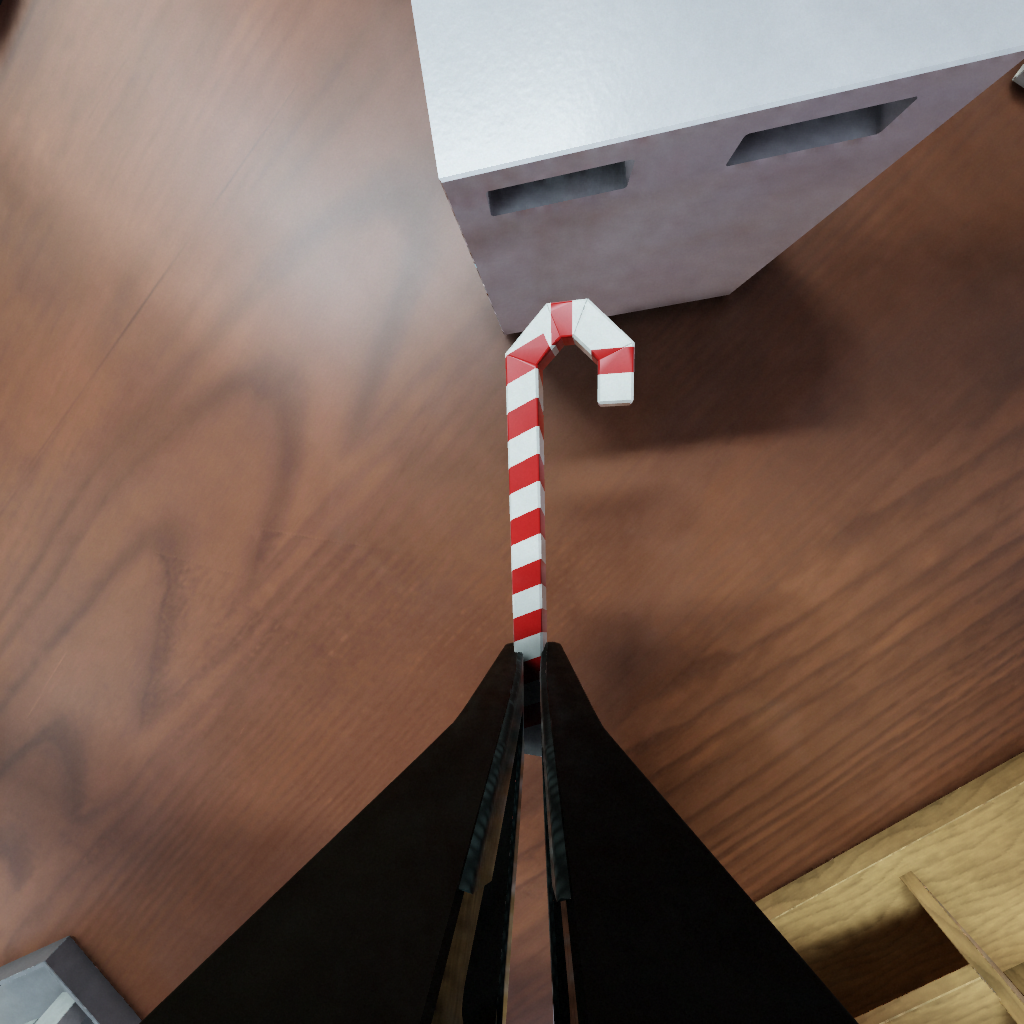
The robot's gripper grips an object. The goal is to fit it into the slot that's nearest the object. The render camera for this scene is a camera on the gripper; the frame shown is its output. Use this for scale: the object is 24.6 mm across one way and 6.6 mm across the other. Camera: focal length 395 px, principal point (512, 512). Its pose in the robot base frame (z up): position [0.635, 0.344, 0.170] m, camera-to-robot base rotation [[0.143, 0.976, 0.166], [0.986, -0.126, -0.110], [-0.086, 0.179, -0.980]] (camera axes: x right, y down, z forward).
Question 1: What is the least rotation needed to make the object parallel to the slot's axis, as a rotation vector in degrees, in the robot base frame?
[0, 1, 7]
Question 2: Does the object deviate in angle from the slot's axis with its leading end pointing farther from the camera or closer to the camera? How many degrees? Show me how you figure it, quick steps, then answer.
If it were straight, the object would be seen about 73° from end-on
It's seen about 72° from end-on
Its rear end leans 73 - 72 = 1° closer to the camera, so its leading end points farther from the camera
So: 1° farther
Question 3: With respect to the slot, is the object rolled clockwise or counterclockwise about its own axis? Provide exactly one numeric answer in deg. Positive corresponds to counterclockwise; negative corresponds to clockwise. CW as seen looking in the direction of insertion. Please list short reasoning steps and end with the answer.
Across its leading end, its midline runs from (541, 308) to (596, 302)
Matched to the slot, that would run from (540, 307) to (596, 304)
So it's rolled about 9° counterclockwise
So: 9
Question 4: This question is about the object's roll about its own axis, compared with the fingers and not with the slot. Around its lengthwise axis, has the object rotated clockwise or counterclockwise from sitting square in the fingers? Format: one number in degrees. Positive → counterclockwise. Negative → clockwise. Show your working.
Across its leading end, its midline runs from (541, 308) to (596, 302)
Square in the fingers, that would run from (540, 307) to (596, 304)
So it's rolled about 9° counterclockwise
So: 9
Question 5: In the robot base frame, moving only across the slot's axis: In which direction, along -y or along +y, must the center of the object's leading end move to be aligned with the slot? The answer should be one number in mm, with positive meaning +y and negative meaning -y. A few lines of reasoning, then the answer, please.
Move right ≈ 0.5 mm, along [0.00, 1.00, 0.09]
Move farther from the camera ≈ -1.7 mm, along [0.00, 0.09, -1.00]
y: 0.5 × 1.0 + -1.7 × 0.09 = 0.3 mm
So: 0.3
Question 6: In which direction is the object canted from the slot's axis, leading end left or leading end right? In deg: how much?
7° right
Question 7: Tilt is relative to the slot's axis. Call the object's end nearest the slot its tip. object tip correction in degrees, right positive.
-7
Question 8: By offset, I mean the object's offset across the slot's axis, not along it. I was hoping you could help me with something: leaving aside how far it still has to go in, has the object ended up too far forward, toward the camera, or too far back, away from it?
back
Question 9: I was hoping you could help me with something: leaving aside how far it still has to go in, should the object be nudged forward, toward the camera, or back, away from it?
forward
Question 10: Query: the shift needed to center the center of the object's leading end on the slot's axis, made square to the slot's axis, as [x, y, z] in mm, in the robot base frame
[0.0, 0.3, 1.7]
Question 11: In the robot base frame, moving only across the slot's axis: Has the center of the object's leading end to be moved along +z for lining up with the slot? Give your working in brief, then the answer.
Move right ≈ 0.5 mm, along [0.00, 1.00, 0.09]
Move farther from the camera ≈ -1.7 mm, along [0.00, 0.09, -1.00]
z: 0.5 × 0.09 + -1.7 × -1.0 = 1.7 mm
So: Yes
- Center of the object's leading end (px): (568, 305)
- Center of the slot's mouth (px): (558, 189)
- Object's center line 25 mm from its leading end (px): (569, 436)
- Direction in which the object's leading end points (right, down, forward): [-0.03, -0.99, -0.16]
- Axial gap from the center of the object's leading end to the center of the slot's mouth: 19.2 mm
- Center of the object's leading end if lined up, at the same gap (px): (570, 302)
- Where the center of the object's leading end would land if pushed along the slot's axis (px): (556, 196)
